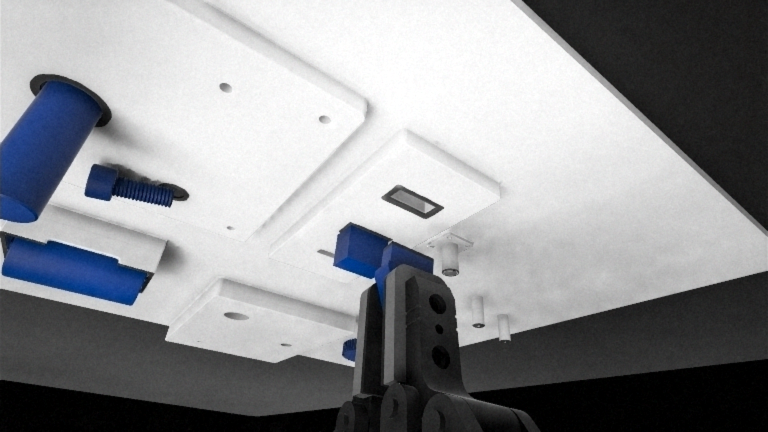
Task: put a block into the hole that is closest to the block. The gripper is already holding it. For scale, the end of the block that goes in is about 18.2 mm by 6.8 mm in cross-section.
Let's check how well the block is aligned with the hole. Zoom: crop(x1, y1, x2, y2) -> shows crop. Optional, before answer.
crop(360, 180, 480, 300)
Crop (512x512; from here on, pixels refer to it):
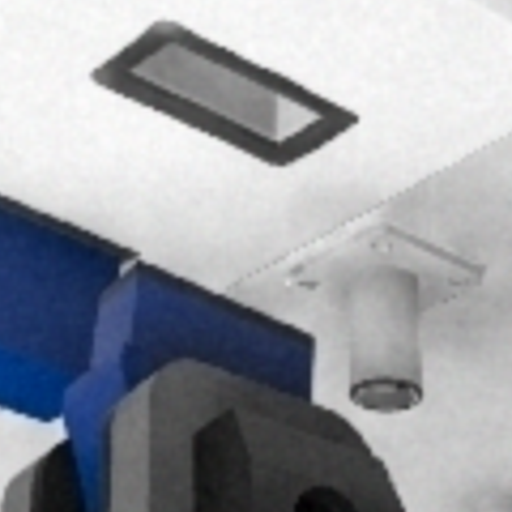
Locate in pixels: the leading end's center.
x=208, y=315
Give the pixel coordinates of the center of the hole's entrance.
x=226, y=98
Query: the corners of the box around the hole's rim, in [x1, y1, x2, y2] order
[121, 40, 330, 151]
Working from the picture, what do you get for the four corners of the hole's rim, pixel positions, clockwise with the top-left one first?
x=121, y=76, x=170, y=40, x=330, y=119, x=278, y=151
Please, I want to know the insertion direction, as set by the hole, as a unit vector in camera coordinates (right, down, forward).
[0.06, -0.84, 0.54]
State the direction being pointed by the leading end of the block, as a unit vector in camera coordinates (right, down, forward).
[0.11, -0.77, 0.63]
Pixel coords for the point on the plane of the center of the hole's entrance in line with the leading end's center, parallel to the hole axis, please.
x=215, y=97
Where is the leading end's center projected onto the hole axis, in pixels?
x=220, y=316
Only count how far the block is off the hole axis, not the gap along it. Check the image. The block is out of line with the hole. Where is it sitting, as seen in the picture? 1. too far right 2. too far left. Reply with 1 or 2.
2
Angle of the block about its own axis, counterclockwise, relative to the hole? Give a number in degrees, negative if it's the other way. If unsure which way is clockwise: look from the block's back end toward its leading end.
+7
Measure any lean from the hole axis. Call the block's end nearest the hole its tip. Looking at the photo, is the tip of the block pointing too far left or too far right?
It's pointing too far right.
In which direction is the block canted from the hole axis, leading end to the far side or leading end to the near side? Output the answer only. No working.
far side
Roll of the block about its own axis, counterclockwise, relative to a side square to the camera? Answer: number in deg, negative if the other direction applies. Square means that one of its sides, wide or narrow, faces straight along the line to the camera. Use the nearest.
-30
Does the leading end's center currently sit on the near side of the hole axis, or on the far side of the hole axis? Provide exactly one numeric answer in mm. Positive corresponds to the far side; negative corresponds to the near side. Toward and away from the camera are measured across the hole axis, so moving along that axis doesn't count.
-0.1
